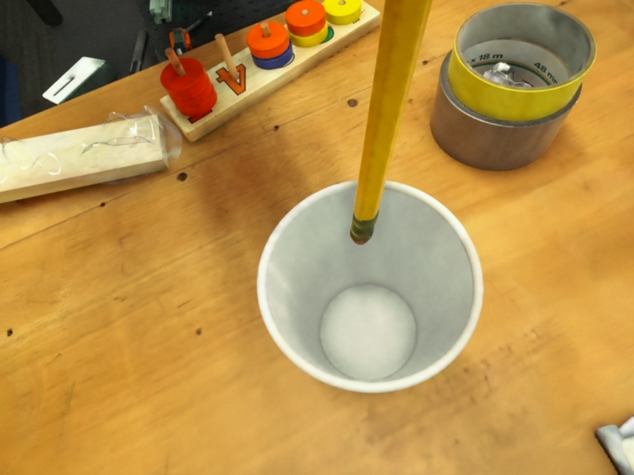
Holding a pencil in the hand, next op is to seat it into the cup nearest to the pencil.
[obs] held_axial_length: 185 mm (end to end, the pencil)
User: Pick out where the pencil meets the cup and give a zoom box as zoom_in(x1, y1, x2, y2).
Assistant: zoom_in(150, 105, 520, 475)
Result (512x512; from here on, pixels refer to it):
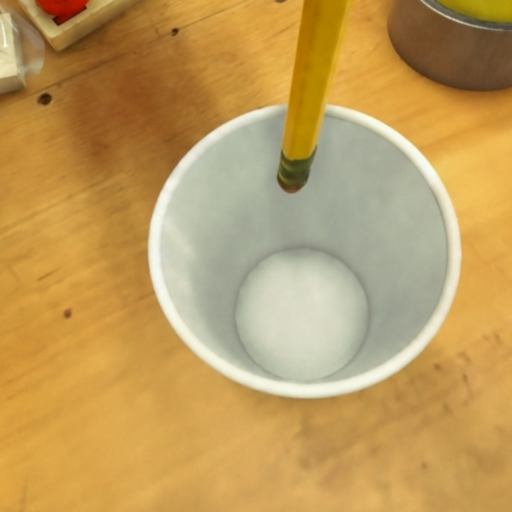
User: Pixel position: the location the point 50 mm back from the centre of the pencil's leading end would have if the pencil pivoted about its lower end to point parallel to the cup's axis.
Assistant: (286, 66)
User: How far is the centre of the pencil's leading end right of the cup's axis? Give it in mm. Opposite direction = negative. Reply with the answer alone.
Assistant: -1.3
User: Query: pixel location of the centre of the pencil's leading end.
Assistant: (292, 183)
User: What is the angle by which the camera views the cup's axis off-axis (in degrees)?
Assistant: 21 deg
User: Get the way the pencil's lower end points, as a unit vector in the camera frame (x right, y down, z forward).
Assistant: [0.00, 0.46, 0.89]
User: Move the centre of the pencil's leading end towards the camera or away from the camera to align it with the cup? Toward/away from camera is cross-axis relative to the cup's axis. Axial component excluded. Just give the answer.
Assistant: Towards
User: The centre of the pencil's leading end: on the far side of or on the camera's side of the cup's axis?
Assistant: Far side
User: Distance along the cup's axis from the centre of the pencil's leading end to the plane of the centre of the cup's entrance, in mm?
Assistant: 14.4 mm
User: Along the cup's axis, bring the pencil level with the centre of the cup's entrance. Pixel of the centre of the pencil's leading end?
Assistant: (293, 205)
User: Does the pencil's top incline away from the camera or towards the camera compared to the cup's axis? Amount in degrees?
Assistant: Away, 1 deg
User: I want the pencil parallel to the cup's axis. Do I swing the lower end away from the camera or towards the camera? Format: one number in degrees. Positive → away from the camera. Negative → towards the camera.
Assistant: 1
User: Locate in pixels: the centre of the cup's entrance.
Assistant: (298, 230)
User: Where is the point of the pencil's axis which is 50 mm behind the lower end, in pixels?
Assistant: (318, 60)
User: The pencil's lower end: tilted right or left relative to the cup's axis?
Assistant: Left
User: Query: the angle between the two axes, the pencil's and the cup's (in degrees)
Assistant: 7 deg
